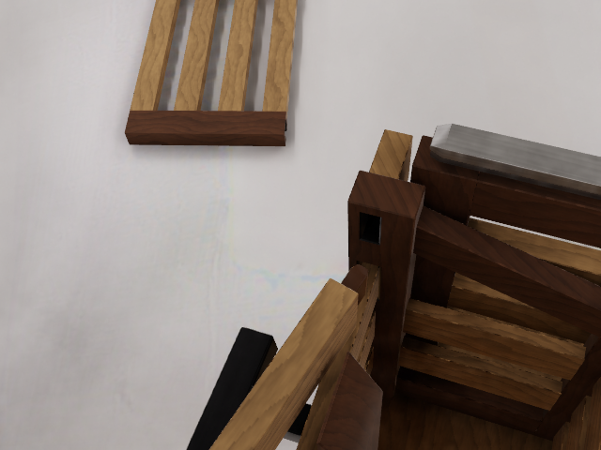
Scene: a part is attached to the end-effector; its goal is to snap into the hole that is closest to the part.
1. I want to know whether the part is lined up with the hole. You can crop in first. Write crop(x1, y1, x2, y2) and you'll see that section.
crop(190, 140, 500, 450)
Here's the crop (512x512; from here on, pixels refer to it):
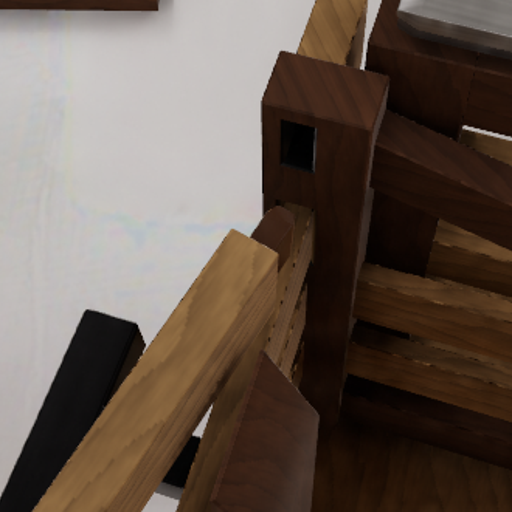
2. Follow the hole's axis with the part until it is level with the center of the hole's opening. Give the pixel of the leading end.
[312, 145]
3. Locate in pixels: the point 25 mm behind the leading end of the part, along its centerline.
[207, 338]
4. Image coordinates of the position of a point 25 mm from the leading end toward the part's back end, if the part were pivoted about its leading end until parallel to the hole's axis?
[241, 353]
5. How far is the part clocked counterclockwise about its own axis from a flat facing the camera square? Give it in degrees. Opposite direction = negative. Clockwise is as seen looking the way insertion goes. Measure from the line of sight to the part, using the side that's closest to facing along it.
13.2
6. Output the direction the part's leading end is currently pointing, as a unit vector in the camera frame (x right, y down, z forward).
[0.55, -0.73, 0.42]
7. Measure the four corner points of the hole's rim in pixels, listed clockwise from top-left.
[283, 121], [314, 129], [312, 172], [282, 164]
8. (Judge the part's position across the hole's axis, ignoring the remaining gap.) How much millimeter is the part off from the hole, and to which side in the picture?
2.4 mm to the right
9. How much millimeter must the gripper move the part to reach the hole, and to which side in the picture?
2.4 mm to the left
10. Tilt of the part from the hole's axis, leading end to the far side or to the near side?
Near side
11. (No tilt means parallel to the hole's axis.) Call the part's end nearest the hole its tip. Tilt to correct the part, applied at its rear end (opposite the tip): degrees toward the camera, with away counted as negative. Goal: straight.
2.2°
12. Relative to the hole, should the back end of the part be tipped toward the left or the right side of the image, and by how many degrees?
Toward the right side, 13.7 degrees
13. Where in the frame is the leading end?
[285, 223]
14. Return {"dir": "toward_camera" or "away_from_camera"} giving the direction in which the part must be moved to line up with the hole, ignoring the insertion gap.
{"dir": "away_from_camera"}
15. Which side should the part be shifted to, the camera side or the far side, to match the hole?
The far side, 2.3 mm.
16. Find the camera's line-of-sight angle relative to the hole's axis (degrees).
59.2
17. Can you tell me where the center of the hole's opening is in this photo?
[297, 147]
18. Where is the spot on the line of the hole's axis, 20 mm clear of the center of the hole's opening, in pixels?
[264, 241]
